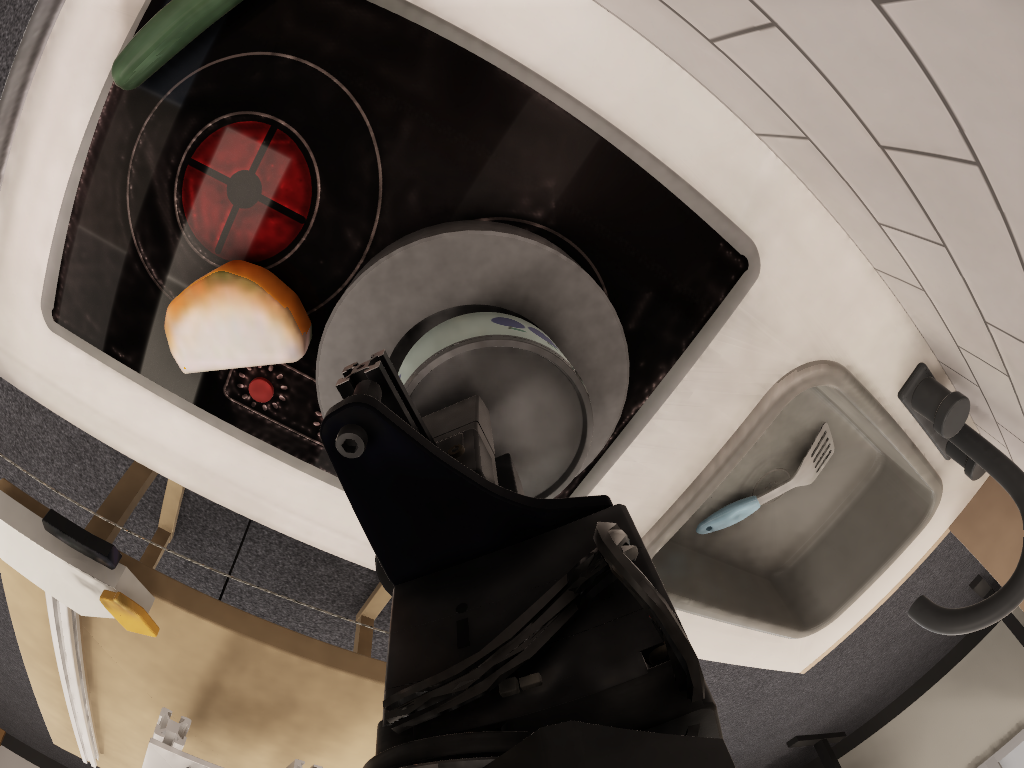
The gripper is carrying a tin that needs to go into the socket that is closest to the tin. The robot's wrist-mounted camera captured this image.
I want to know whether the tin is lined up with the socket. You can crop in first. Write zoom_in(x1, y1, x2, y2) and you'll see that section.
zoom_in(300, 230, 630, 560)
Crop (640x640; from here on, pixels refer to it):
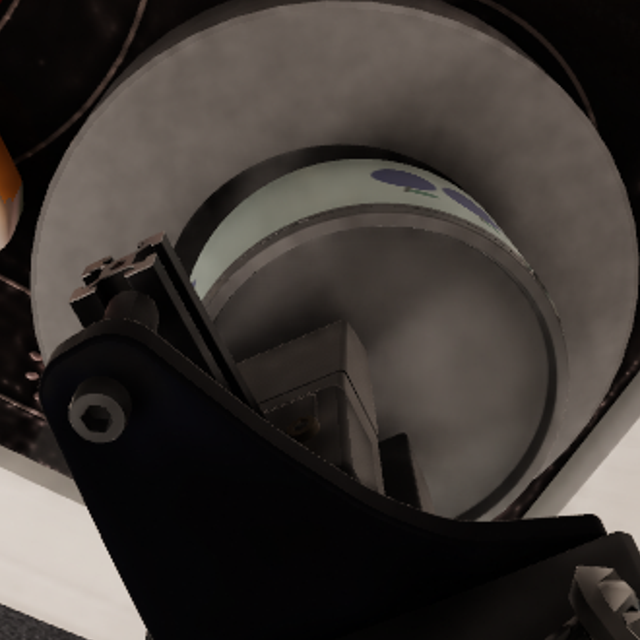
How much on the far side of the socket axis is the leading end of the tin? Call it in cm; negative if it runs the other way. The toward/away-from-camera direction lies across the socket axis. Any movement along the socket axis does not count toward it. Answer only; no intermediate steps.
0.06
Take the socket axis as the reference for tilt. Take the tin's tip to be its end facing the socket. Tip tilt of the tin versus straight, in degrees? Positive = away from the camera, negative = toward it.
+4°
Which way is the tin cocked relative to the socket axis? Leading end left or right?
Left
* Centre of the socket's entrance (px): [338, 314]
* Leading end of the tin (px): [356, 327]
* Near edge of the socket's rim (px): [317, 145]
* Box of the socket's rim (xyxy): [161, 144, 512, 459]
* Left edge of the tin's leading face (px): [185, 353]
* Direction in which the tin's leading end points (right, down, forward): [-0.16, -0.37, 0.91]
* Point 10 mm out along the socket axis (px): [341, 340]
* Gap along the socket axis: 0.49 cm
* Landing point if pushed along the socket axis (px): [354, 315]
